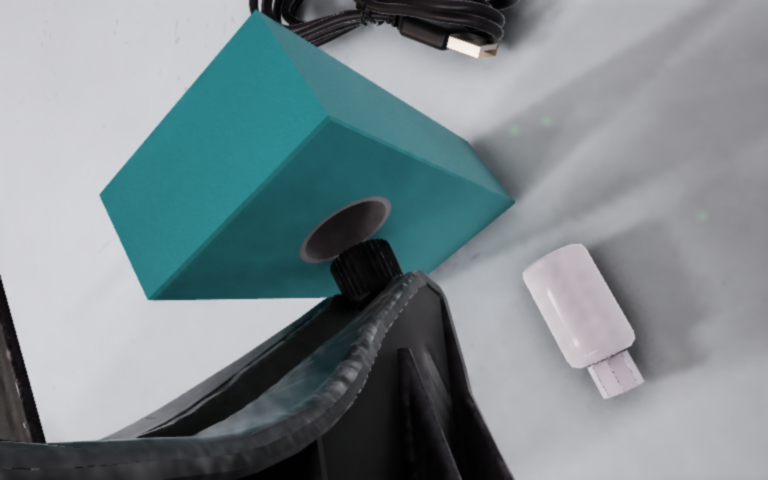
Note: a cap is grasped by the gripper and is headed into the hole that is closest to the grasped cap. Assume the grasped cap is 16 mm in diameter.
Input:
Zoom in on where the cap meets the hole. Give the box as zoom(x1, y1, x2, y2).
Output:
zoom(250, 170, 410, 330)
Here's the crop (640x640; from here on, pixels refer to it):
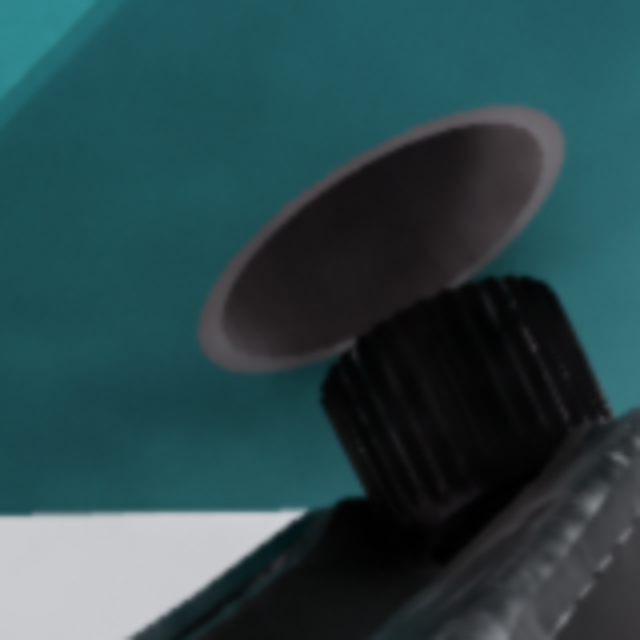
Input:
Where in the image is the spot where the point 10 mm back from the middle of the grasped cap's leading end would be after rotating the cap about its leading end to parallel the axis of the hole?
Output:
[519, 474]
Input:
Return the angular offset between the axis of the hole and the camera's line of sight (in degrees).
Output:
67°
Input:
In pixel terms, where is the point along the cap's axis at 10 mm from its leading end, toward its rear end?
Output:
[503, 482]
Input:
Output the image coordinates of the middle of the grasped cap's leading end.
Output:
[435, 342]
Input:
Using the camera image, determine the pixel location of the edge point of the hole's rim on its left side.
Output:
[227, 345]
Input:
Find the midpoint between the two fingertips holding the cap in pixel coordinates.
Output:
[475, 426]
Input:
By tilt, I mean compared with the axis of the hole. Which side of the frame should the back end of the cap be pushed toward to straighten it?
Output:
Right
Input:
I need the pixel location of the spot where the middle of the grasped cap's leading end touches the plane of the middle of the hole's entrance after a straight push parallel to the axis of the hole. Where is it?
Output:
[409, 300]
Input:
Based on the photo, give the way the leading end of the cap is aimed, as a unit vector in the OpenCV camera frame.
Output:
[-0.42, -0.83, 0.37]
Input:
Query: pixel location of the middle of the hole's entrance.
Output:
[385, 244]
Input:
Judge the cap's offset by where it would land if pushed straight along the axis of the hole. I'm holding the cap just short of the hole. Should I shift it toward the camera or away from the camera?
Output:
I should shift it toward the camera.
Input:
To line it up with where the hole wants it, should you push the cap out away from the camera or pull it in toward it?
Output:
Pull in
